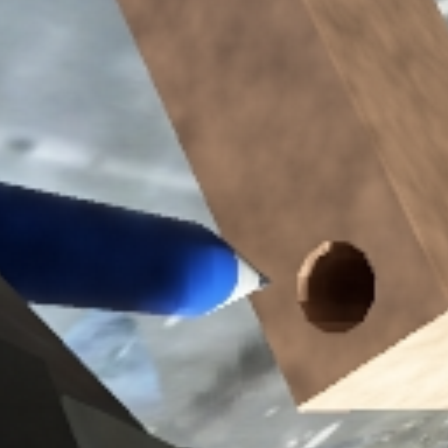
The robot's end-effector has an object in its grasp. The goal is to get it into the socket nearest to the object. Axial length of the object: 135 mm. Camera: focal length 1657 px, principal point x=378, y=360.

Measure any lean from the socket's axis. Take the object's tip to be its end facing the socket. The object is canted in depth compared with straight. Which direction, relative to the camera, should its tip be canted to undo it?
Toward the camera

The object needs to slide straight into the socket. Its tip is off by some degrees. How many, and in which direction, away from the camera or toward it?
10 degrees, away from the camera.

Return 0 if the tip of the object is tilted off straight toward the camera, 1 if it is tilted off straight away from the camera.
1
